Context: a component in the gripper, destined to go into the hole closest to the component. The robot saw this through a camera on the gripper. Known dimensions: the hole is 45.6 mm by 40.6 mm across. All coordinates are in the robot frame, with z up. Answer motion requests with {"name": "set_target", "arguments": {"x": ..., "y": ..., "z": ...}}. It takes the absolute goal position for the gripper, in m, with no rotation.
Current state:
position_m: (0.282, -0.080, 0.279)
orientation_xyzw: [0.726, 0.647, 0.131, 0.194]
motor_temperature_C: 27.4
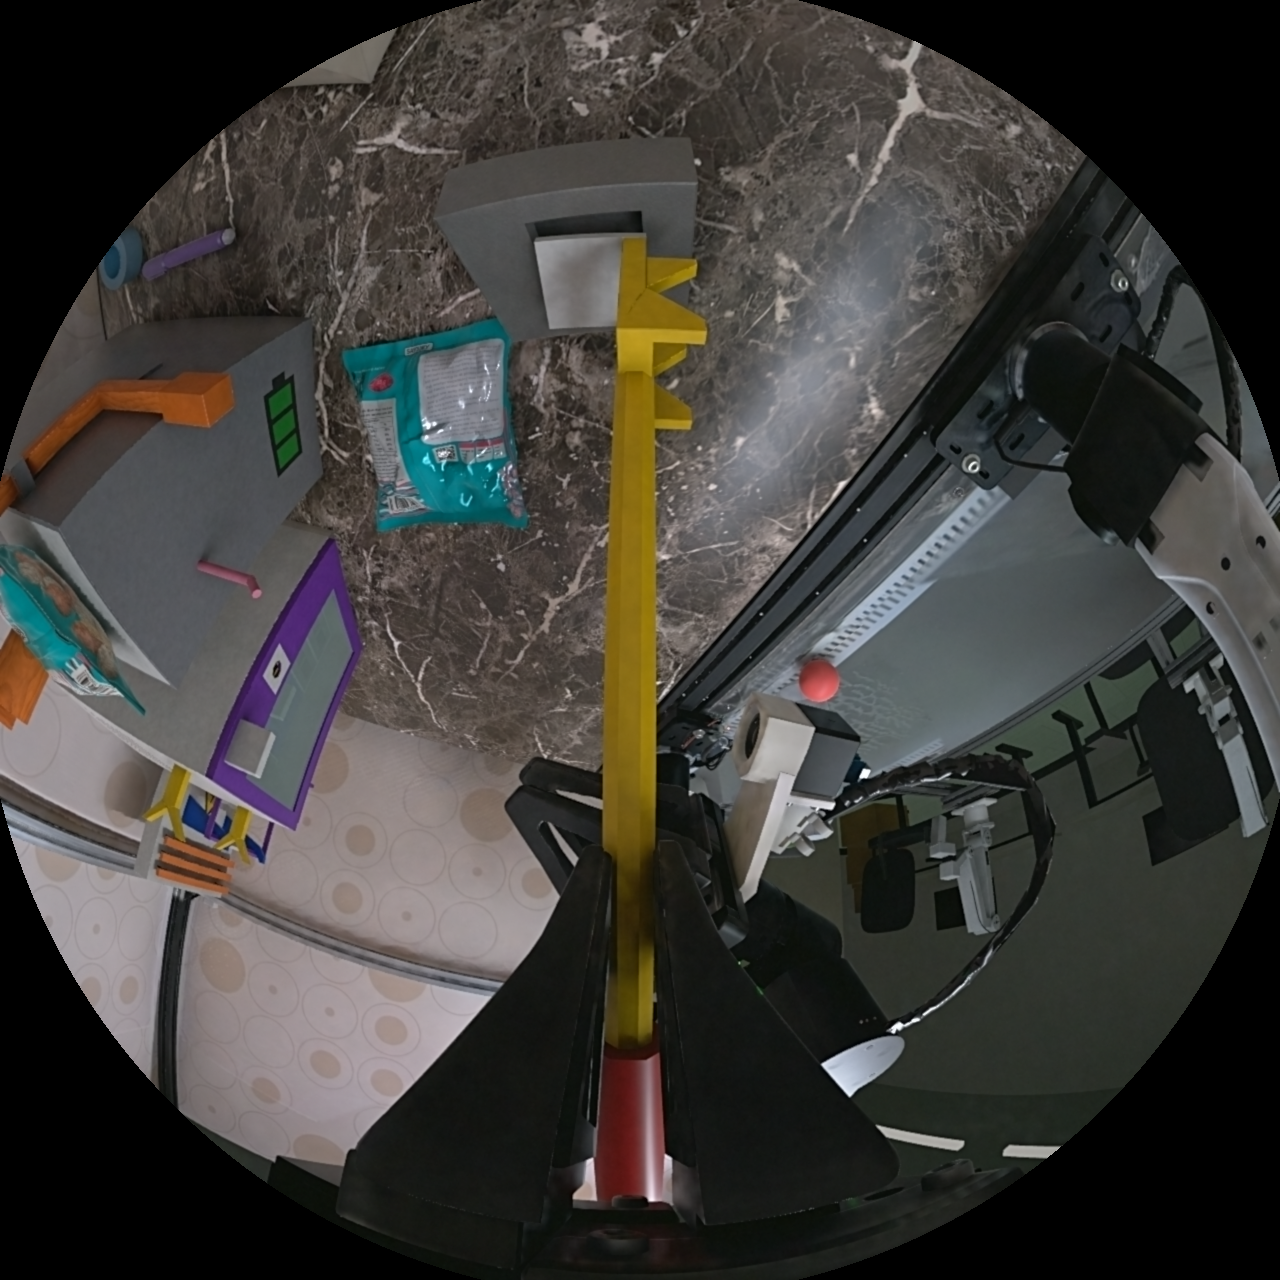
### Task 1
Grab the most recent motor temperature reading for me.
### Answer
27.4 C
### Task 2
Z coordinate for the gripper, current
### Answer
0.279
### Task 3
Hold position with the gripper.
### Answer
{"name": "set_target", "arguments": {"x": 0.282, "y": -0.080, "z": 0.279}}
